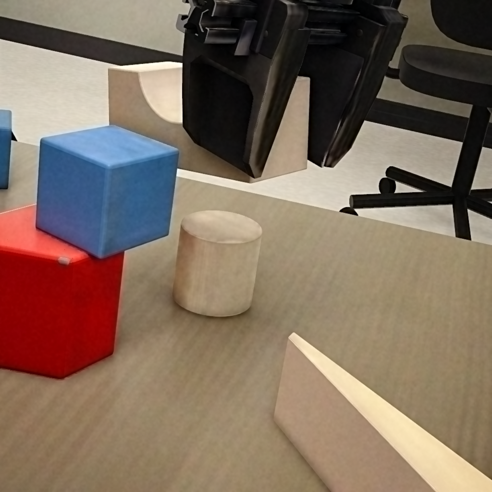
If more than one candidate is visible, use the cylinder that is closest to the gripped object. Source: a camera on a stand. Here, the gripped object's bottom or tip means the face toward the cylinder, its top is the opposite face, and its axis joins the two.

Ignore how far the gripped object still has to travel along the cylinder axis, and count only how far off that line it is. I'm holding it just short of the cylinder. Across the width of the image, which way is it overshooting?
To the left.
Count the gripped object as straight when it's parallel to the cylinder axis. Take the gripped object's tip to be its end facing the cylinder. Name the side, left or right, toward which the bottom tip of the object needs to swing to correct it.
left
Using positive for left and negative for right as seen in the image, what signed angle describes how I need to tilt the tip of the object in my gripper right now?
8°
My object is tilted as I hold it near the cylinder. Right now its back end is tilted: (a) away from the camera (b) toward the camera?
a
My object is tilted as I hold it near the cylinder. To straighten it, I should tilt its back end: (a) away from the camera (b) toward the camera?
b
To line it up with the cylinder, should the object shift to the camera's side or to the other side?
the other side
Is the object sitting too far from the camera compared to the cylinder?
No
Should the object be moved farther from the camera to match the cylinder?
Yes
